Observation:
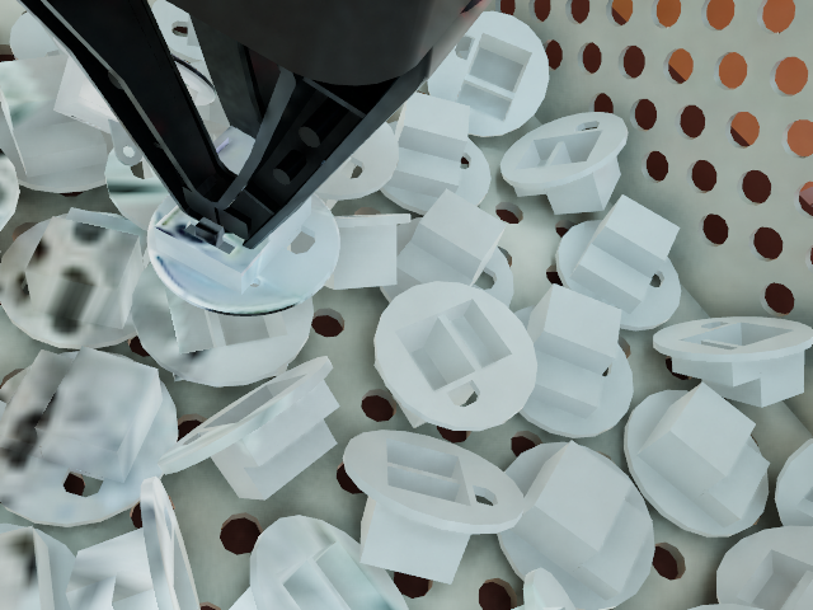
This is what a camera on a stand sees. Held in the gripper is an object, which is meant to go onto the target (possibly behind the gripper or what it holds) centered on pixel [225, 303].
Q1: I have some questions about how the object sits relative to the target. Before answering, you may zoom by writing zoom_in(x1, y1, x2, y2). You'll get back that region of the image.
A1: zoom_in(20, 40, 440, 460)
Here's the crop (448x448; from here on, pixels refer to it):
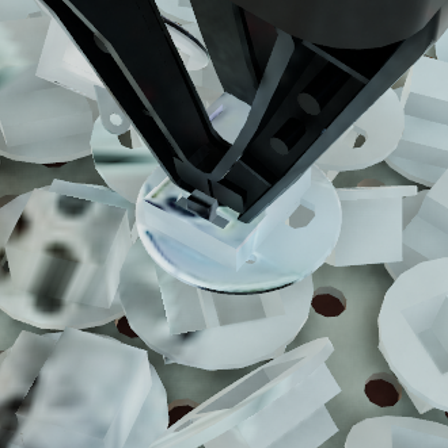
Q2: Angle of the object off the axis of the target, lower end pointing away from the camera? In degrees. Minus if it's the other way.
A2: -1
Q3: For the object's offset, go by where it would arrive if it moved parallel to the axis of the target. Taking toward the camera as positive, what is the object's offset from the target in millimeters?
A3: -5.0 mm
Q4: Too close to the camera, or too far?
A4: Too far.
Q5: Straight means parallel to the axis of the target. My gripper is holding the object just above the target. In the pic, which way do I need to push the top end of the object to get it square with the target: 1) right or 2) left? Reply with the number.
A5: 1
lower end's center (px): (241, 218)
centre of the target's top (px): (219, 281)
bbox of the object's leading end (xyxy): [138, 148, 339, 300]
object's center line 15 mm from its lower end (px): (241, 156)
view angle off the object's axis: 40°
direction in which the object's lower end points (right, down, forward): [-0.17, 0.58, 0.80]
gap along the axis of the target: 12.1 mm
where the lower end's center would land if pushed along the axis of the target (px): (237, 259)
